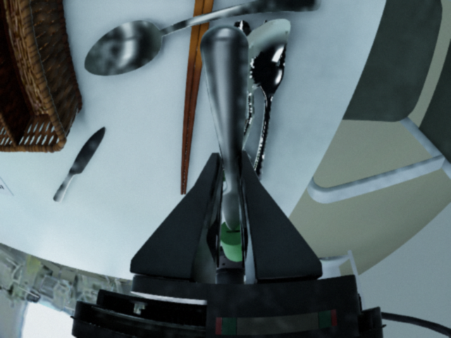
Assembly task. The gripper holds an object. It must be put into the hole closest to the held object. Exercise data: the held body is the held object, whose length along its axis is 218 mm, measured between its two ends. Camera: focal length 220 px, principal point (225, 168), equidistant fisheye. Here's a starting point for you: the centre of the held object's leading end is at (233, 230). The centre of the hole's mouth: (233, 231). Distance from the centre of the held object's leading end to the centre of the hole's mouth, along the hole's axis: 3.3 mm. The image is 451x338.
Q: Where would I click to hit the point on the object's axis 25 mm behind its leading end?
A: (232, 223)
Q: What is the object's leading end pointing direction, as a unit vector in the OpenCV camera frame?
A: [0.06, 0.53, 0.85]
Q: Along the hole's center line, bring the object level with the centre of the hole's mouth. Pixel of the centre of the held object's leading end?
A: (233, 231)
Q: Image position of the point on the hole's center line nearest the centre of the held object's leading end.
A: (233, 230)
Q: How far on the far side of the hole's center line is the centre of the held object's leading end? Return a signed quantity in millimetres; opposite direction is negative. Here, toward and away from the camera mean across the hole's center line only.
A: 0.1
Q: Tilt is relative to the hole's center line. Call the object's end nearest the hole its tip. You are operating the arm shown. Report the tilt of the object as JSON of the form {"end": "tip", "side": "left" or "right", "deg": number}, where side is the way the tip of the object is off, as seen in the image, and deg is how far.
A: {"end": "tip", "side": "left", "deg": 2}
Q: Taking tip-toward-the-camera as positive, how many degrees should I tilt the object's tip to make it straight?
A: 13 degrees
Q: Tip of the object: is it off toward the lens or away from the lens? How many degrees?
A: Away from the lens, 13°
